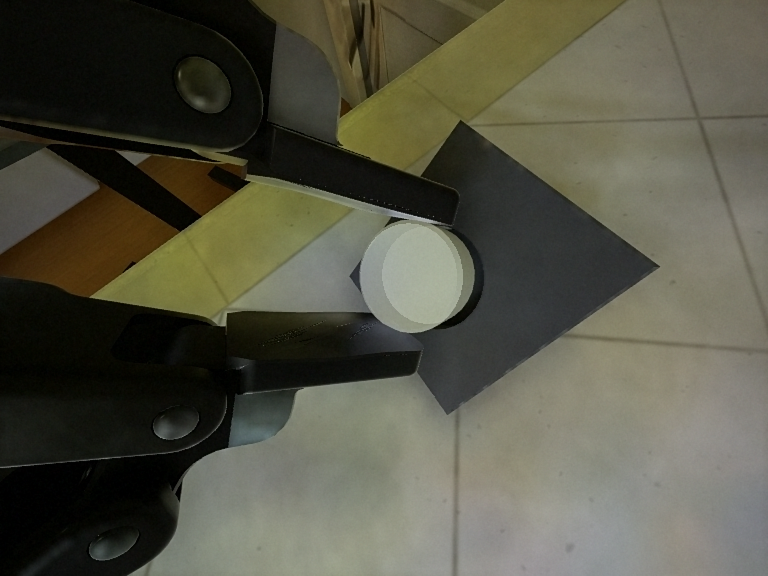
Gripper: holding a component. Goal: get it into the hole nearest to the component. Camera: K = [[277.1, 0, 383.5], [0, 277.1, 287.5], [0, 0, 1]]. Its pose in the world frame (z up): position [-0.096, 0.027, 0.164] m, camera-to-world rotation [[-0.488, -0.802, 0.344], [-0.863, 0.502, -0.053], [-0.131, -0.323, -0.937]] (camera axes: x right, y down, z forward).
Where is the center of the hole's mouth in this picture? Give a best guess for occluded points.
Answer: (432, 278)

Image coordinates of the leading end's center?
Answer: (424, 275)

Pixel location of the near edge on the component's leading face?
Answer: (474, 274)

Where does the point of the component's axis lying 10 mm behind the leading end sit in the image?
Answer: (409, 276)

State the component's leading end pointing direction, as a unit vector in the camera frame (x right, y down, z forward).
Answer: [0.49, -0.07, 0.87]

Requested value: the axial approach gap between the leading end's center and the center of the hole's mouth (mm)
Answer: 5.0

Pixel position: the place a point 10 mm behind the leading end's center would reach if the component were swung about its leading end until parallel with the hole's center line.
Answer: (404, 275)

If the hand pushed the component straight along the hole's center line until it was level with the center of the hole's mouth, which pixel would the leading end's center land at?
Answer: (432, 275)

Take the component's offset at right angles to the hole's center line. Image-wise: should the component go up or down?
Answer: Down

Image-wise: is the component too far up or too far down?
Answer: Too far up

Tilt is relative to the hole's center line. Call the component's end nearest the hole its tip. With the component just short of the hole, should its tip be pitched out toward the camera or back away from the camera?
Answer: Out toward the camera

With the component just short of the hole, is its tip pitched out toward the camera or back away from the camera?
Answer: Back away from the camera

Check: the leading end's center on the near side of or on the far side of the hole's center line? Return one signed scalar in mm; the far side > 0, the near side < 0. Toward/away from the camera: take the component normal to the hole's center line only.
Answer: -0.3

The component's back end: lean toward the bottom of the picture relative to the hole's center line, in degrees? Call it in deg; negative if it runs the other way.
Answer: 2

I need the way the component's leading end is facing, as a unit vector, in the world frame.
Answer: [0.11, -0.50, -0.86]

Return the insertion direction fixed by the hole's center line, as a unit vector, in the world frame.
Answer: [0.00, -0.59, -0.80]
